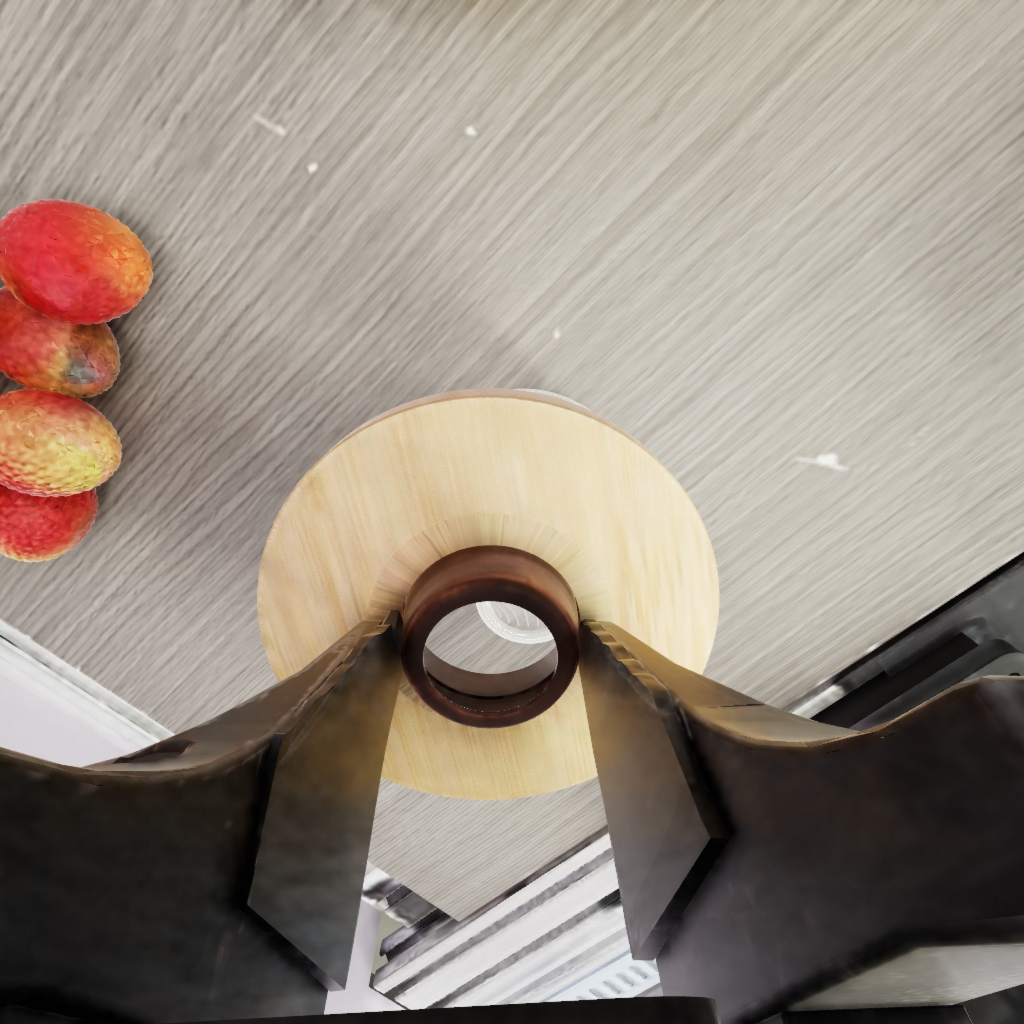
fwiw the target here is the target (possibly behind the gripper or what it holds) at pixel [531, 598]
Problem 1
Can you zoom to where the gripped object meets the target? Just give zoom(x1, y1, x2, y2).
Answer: zoom(200, 240, 800, 840)
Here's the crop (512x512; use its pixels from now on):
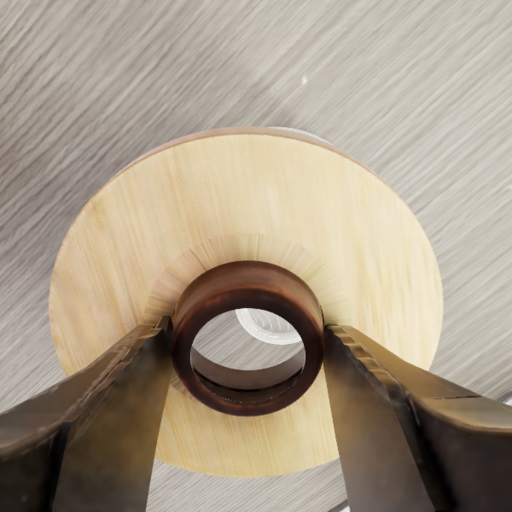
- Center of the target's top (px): [282, 305]
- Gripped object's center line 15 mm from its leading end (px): [248, 335]
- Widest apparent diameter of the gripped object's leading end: 367 px
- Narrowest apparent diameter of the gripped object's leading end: 324 px
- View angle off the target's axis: 31 deg
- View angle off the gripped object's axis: 30 deg
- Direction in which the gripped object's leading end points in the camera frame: [-0.03, -0.35, 0.94]
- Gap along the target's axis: 8.7 mm
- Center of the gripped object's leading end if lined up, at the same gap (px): [283, 319]
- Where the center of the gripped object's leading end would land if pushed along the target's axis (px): [248, 297]
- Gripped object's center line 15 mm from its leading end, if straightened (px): [248, 336]
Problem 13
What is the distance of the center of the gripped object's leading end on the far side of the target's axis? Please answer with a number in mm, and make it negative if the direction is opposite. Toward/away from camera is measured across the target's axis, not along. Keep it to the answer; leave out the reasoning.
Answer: -4.1
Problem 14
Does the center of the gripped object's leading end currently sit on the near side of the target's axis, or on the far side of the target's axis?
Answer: Near side
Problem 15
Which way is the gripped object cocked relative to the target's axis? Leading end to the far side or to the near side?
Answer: Far side
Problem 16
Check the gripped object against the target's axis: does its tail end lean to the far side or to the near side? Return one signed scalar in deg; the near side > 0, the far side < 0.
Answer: +2
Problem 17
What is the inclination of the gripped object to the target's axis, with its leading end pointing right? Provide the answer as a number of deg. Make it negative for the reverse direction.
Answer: 0
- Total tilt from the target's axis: 2 deg
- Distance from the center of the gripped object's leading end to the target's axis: 12.3 mm
